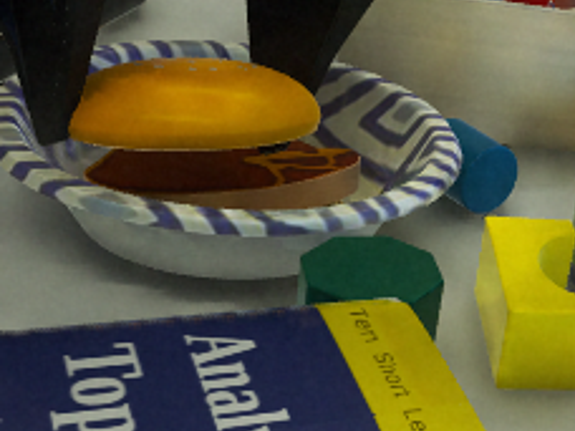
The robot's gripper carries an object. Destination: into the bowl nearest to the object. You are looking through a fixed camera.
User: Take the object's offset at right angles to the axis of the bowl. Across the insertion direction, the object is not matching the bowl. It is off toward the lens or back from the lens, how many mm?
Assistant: Toward the lens, 41 mm.

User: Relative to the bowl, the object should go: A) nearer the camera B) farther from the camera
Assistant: B

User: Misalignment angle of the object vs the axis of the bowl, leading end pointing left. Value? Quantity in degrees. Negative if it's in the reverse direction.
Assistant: -4.5

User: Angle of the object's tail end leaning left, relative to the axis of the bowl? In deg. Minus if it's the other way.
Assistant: 4.5

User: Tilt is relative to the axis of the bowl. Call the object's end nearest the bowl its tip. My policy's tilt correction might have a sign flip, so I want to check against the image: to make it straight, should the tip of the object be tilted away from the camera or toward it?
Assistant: The tip should be tilted away from the camera.

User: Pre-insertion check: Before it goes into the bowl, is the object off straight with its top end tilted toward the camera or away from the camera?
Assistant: Its top end is tilted 14.7° away from the camera.

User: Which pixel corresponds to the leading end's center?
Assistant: [192, 132]

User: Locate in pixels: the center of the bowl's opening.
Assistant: [234, 118]

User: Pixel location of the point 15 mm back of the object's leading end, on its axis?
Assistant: [188, 81]

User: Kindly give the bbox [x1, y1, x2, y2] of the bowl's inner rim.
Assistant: [15, 45, 435, 209]

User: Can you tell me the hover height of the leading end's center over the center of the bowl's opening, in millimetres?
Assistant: 12

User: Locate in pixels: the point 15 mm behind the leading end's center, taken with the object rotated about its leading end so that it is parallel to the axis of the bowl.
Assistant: [192, 85]

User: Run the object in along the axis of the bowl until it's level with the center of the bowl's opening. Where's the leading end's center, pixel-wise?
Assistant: [192, 169]

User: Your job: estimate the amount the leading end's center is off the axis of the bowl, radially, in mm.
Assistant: 43
